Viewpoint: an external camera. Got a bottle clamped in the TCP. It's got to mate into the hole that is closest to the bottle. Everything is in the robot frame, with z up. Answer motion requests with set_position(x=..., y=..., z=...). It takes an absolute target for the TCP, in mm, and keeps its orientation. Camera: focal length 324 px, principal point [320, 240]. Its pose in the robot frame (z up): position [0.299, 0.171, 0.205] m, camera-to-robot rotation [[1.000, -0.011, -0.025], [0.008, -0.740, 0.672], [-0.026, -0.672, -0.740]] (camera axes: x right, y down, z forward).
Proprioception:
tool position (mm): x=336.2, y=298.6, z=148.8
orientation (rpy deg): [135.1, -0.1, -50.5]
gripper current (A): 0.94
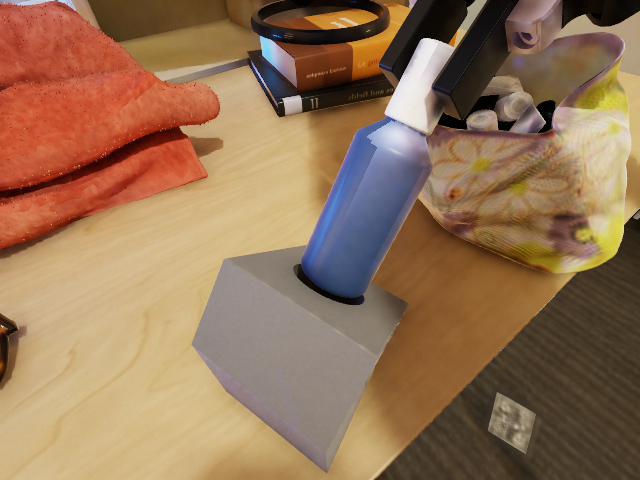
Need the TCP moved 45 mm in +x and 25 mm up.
set_position(x=381.2, y=298.6, z=173.8)
